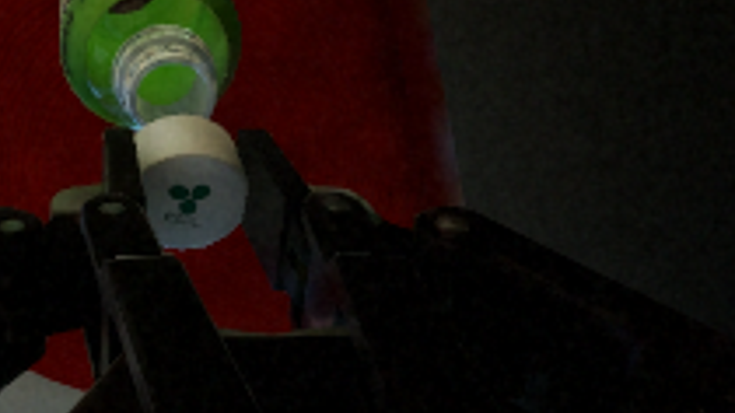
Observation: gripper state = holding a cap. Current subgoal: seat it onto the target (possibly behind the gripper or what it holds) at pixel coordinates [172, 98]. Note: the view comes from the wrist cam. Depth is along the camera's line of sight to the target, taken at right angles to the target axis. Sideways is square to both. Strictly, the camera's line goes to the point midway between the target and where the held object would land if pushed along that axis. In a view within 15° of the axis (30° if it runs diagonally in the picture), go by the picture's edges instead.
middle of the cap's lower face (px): (178, 161)

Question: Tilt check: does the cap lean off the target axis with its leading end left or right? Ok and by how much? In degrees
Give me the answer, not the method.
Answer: right, 3°

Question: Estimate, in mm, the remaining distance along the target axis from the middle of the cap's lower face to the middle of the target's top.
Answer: Can't tell exactly at this size: about 2 to 23 mm. A closer look would settle it.
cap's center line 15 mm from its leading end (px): (187, 198)
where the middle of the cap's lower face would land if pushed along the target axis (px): (168, 131)
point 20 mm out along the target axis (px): (183, 125)

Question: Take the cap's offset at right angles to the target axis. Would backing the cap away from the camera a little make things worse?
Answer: Yes
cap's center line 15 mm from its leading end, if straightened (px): (187, 188)
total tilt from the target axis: 10°
